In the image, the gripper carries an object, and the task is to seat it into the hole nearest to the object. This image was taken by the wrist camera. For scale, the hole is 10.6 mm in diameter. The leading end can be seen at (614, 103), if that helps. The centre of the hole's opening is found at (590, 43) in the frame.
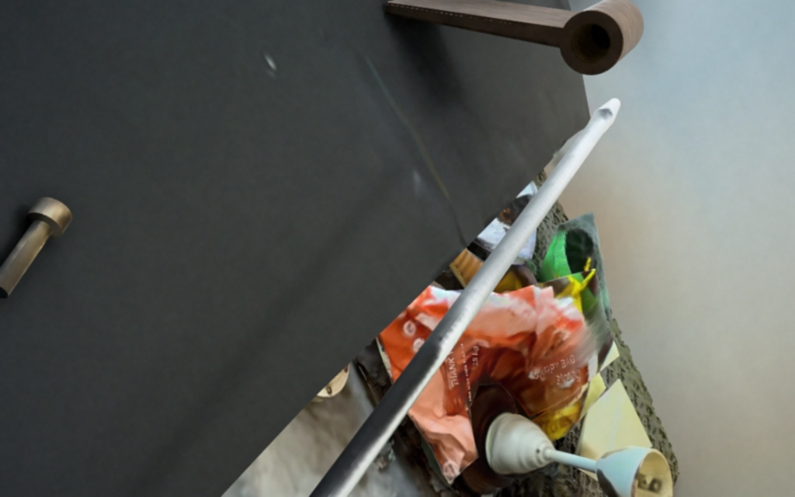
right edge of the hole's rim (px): (609, 44)
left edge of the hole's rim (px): (572, 42)
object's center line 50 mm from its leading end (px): (559, 181)
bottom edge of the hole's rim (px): (589, 62)
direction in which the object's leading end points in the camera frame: [0.42, -0.46, 0.78]

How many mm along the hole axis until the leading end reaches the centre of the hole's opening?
Hard to tell when looking along the axis: about 12 to 41 mm. A side view would settle it.
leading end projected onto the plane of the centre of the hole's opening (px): (628, 88)
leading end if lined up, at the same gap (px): (574, 54)
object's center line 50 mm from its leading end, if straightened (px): (576, 145)

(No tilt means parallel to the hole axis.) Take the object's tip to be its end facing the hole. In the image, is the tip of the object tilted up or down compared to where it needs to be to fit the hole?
up

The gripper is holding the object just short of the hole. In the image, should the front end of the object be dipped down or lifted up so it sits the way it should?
down

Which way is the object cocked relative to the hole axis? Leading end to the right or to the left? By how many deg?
right, 4 degrees

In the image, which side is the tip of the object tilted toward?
Right

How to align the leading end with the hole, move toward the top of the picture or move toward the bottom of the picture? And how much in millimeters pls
up, 12.2 mm

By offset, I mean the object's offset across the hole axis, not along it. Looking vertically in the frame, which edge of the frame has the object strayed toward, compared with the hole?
The bottom edge
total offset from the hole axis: 16.8 mm
